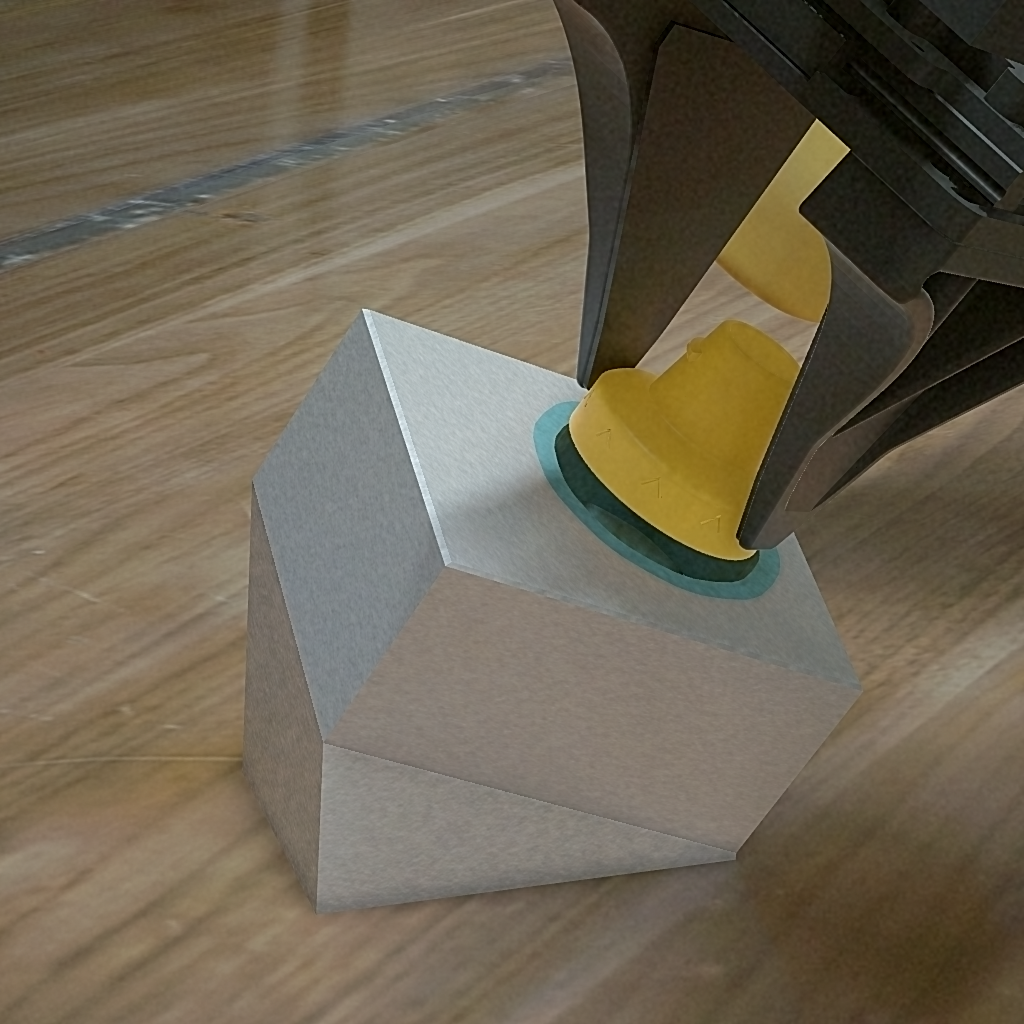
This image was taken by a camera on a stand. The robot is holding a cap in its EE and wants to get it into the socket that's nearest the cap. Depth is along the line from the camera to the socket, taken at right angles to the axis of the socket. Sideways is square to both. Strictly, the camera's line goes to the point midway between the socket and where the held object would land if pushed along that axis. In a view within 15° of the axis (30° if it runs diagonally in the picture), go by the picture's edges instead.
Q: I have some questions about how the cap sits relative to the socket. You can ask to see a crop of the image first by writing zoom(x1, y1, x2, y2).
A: zoom(430, 320, 870, 760)
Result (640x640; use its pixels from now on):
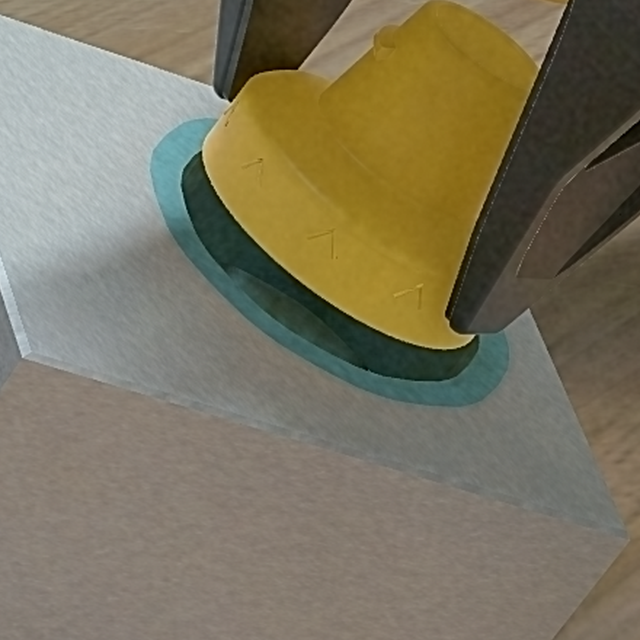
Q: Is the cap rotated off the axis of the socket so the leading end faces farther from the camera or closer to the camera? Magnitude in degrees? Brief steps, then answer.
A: Leading end at (339, 237)
30 mm back along its center line: (484, 49)
If it were straight, that would be at (472, 52)
The difference has a component of 11.4 px farther from the camera
At about 3.46 px/mm, that's 11.4 / 3.46 = 3.3 mm
Its back end leans asin(3.3 / 30) = 6° that way, so its leading end points closer to the camera
So: Closer, 6°
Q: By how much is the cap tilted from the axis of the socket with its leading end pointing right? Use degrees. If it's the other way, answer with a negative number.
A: -2
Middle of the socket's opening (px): (331, 259)
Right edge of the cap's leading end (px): (472, 338)
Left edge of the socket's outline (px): (189, 157)
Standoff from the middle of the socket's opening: 3.2 mm
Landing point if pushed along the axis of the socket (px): (325, 256)
